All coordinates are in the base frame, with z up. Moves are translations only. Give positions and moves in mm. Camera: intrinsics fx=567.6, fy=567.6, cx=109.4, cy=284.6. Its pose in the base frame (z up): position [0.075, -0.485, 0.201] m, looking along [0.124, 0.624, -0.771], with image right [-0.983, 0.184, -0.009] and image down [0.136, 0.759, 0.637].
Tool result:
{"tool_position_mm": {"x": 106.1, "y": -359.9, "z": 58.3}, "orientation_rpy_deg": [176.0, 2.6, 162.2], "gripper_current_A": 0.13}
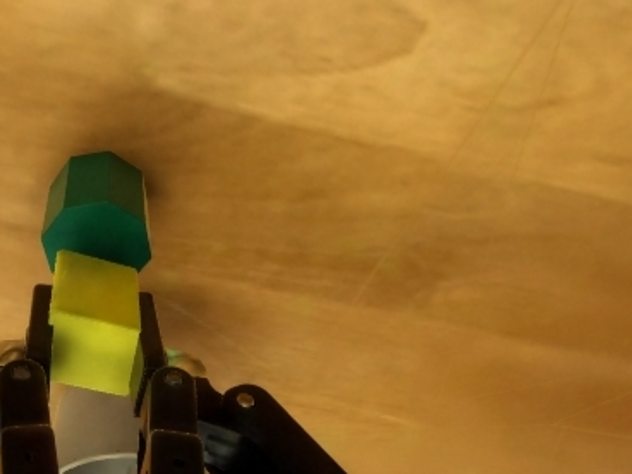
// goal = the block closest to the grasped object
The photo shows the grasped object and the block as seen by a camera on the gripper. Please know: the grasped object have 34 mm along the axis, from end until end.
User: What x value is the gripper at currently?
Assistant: 106.1 mm
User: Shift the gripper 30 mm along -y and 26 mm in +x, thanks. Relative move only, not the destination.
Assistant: {"x": 26.0, "y": -30.0, "z": 0.0}
